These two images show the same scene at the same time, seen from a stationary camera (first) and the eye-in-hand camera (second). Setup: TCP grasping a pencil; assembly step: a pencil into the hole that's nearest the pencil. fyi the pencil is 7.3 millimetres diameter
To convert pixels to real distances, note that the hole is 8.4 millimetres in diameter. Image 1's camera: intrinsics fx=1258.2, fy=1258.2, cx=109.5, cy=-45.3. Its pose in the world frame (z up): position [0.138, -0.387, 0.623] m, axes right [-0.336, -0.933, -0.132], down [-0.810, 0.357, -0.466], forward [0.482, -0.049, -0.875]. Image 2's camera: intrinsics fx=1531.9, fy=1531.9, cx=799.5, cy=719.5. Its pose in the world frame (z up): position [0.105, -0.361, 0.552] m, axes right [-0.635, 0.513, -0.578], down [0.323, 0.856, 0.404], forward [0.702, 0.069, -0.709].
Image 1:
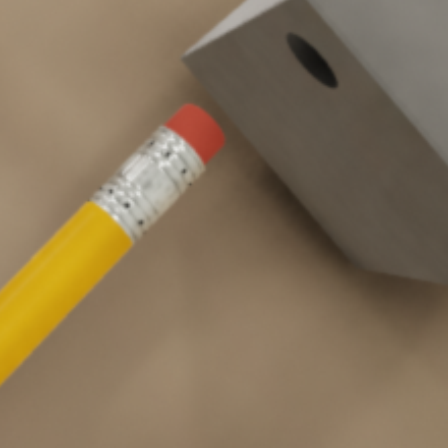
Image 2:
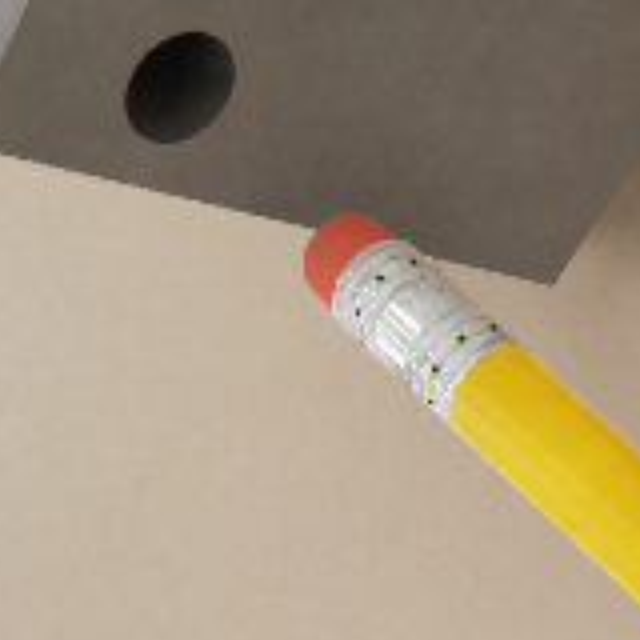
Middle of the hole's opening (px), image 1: (311, 60)
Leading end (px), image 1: (207, 121)
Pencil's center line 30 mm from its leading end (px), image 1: (26, 308)
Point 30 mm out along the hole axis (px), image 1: (118, 231)
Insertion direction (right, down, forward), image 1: [0.75, -0.62, 0.22]
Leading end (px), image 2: (337, 250)
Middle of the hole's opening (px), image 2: (181, 89)
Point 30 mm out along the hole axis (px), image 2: (477, 376)
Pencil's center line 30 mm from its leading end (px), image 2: (626, 514)
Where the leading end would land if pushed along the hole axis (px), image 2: (215, 132)
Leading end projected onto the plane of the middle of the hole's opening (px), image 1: (288, 50)
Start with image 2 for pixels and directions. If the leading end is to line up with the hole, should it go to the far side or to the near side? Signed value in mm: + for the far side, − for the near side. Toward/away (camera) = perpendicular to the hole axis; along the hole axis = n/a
-5.2
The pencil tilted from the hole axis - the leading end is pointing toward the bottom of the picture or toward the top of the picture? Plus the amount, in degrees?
Down, 1.5°
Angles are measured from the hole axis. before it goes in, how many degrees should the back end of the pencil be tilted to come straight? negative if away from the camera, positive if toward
-7.1°
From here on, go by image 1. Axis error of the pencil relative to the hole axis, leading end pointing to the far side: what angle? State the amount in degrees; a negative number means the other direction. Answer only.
5.8
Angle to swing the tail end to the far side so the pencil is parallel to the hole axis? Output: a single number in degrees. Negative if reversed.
5.8
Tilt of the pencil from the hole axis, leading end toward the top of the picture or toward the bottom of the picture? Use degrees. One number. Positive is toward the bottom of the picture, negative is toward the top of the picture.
-4.5
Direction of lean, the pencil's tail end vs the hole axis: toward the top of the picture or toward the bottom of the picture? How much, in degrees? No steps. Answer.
Down, 4.5°
